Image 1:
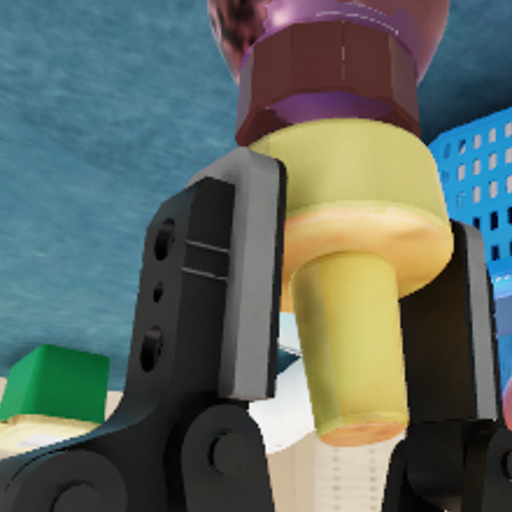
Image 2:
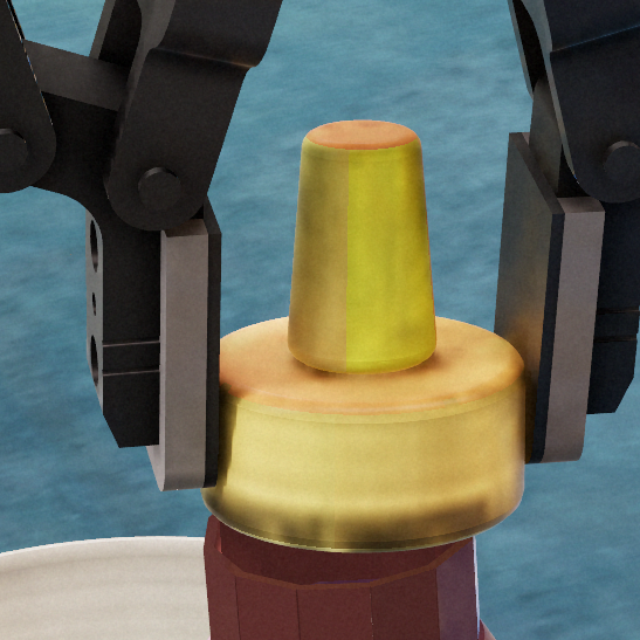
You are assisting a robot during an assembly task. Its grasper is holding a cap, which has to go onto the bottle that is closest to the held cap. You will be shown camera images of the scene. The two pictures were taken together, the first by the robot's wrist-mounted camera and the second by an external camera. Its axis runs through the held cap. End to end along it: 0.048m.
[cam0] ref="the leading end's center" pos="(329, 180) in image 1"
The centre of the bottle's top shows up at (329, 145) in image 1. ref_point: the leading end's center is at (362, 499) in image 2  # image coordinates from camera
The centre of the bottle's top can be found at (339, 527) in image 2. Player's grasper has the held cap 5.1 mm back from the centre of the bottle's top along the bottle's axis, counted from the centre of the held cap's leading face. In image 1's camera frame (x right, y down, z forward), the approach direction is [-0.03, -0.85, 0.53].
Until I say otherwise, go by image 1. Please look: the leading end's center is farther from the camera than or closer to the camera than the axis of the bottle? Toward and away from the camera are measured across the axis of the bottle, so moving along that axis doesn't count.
Farther

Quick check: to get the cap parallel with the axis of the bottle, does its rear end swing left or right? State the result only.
Left

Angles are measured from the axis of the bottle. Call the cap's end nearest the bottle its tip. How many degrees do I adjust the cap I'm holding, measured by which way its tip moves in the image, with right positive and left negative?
6°

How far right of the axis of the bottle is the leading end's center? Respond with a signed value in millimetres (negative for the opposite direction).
-0.1
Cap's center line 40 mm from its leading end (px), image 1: (357, 386)
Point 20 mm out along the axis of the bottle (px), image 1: (330, 239)
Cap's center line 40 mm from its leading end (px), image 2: (361, 194)
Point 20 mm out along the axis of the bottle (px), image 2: (328, 384)
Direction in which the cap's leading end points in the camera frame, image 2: [0.00, 0.95, 0.31]
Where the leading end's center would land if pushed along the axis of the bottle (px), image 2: (364, 535)
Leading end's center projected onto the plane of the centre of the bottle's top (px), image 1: (329, 158)

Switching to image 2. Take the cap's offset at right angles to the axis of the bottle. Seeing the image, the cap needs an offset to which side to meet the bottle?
The left

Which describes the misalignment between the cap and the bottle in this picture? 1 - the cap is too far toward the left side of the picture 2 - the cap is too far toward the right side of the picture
2

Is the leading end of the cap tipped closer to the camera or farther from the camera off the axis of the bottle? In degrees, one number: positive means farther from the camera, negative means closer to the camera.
-5
